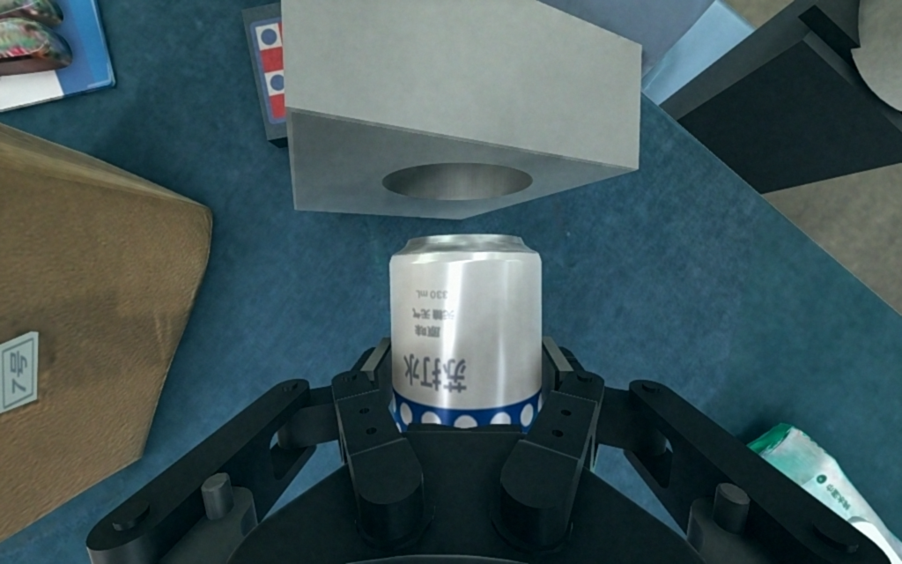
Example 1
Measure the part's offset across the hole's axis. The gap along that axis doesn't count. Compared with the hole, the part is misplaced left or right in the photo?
Right
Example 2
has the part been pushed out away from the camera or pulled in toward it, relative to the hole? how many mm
pulled in toward the camera, 8 mm
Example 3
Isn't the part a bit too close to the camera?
Yes
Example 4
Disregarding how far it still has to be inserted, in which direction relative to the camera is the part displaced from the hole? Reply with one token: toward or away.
toward
